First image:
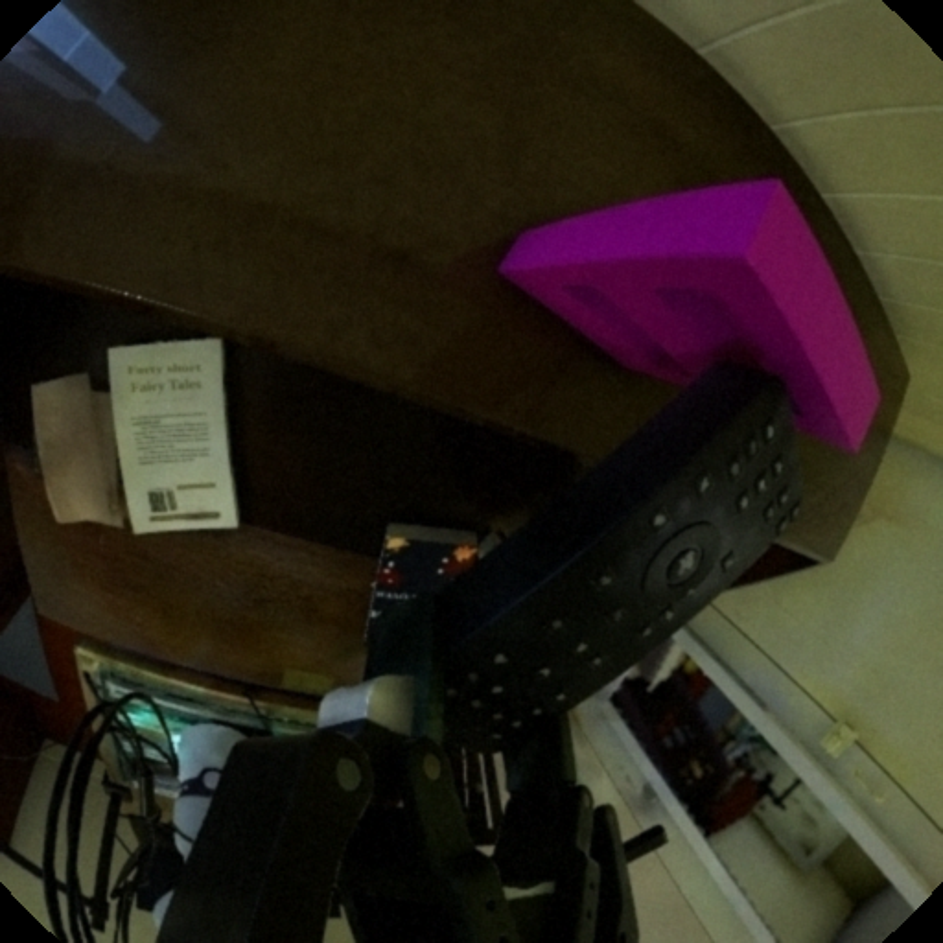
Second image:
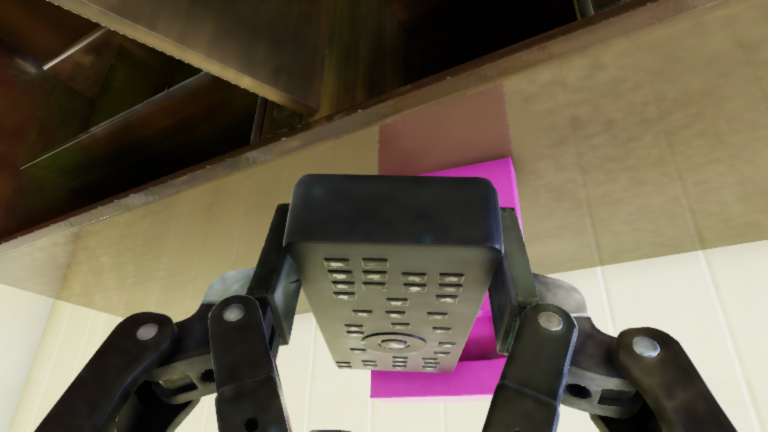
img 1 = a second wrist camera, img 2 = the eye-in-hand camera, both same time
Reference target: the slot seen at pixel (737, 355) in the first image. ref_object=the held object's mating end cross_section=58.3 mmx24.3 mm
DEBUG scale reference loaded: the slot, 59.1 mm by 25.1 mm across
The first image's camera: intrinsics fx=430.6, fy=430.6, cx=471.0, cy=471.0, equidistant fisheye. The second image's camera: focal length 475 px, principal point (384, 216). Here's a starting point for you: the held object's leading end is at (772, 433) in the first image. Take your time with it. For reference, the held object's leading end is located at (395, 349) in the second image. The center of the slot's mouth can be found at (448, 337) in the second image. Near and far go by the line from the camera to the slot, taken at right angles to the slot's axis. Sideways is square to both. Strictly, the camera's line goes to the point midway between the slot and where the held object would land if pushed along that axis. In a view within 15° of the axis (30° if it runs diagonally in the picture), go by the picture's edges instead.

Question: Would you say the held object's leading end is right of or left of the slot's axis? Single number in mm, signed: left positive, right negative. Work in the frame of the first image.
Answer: -20.5
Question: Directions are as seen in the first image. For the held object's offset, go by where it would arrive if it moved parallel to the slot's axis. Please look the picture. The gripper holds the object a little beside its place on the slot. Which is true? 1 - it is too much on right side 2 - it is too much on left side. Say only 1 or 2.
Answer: 1
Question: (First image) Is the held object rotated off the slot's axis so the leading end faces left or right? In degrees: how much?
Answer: right, 15°
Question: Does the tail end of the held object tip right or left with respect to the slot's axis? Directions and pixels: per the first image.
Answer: left
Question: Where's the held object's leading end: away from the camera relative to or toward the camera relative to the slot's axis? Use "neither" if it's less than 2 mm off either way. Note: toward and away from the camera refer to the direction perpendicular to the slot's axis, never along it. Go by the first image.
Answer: away
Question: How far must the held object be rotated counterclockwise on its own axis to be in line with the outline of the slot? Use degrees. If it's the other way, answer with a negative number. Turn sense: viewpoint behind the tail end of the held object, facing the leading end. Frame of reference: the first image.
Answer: 1
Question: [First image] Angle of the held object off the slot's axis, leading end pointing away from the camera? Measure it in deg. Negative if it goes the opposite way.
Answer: 15
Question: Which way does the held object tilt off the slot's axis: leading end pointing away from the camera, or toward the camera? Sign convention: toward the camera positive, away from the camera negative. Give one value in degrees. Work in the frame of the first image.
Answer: -15
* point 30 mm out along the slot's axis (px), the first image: (687, 445)
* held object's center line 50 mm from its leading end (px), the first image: (658, 543)
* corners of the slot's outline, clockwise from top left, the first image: (647, 286), (716, 291), (805, 418), (747, 396)
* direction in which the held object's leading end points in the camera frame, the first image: [0.77, -0.63, -0.08]
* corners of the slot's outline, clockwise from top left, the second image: (394, 317), (504, 308), (509, 359), (394, 365)
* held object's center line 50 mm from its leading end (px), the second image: (394, 315)
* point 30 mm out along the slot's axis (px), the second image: (431, 321)
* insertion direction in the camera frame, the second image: [0.37, 0.44, 0.82]
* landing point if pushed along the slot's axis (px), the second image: (402, 353)
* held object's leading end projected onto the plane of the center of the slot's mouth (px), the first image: (787, 406)
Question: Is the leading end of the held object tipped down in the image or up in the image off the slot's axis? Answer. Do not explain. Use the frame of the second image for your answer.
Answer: down
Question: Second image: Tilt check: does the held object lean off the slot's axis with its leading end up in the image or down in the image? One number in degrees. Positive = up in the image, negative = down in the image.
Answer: -3
